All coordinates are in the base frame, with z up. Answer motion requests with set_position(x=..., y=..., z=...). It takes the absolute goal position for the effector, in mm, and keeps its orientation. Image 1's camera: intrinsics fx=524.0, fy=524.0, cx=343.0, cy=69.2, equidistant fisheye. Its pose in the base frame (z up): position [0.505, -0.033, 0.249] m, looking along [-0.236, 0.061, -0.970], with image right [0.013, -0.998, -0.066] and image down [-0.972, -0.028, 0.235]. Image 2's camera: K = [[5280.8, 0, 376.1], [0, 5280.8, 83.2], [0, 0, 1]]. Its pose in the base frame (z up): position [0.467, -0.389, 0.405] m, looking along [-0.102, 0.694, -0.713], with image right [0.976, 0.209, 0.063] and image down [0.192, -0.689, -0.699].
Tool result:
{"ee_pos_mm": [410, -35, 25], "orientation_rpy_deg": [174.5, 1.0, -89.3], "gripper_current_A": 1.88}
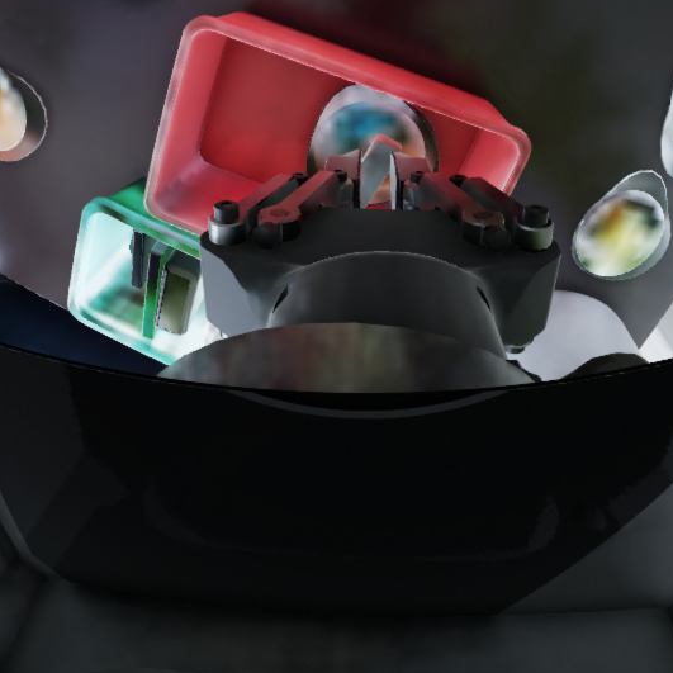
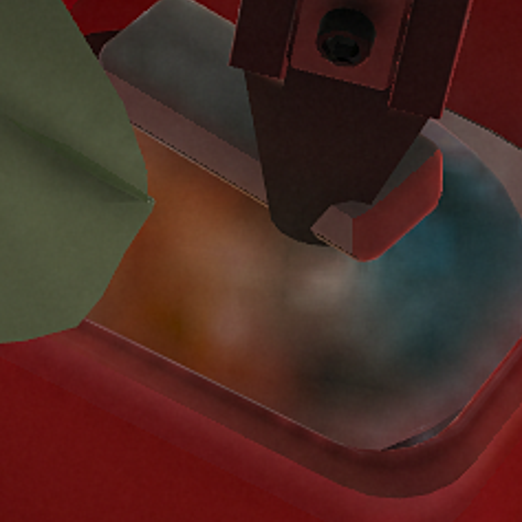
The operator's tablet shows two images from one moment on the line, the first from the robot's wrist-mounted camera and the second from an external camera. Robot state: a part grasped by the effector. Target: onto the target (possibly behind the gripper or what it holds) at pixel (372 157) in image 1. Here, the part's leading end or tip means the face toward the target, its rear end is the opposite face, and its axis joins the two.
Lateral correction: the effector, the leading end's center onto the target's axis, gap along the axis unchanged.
set_position(x=410, y=-35, z=25)
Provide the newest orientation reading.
[174.5, 1.0, -89.3]
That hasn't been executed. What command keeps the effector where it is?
set_position(x=410, y=-35, z=25)
